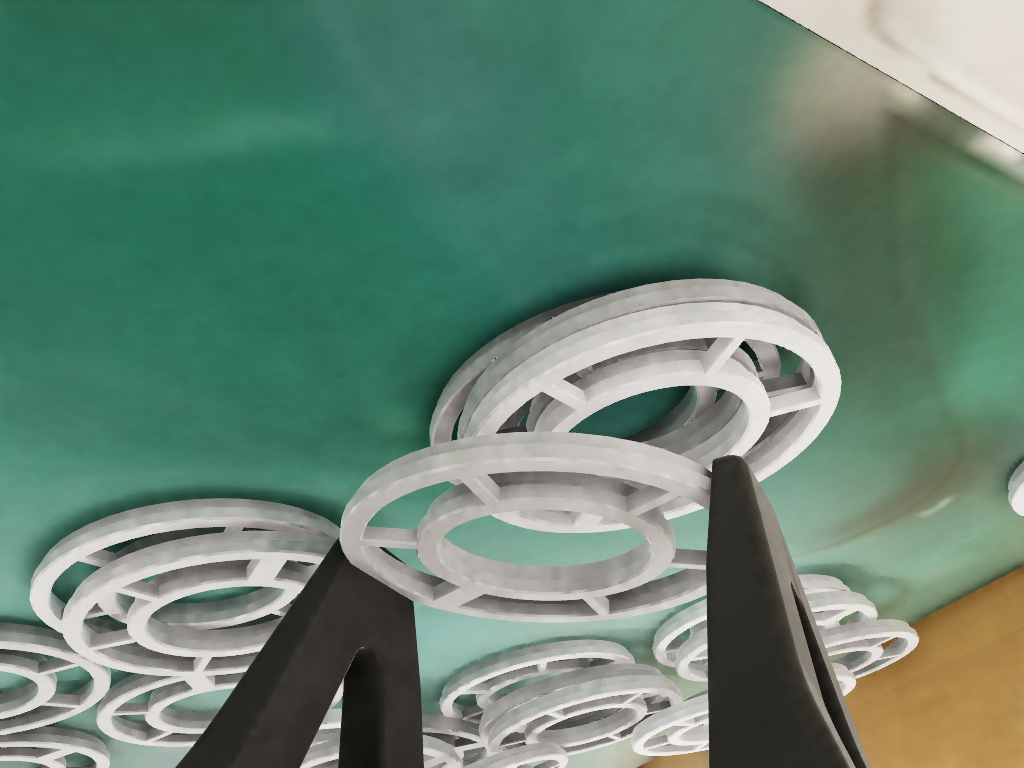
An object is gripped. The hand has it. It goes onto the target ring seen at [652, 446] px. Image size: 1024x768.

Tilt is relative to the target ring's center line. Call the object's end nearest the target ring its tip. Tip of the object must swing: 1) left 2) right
1

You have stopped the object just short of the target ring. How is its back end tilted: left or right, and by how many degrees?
Left, 13.0°

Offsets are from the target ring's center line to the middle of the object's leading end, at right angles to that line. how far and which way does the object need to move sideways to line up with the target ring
16.7 mm right

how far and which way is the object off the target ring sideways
16.7 mm left

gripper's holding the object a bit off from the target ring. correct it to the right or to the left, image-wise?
to the right
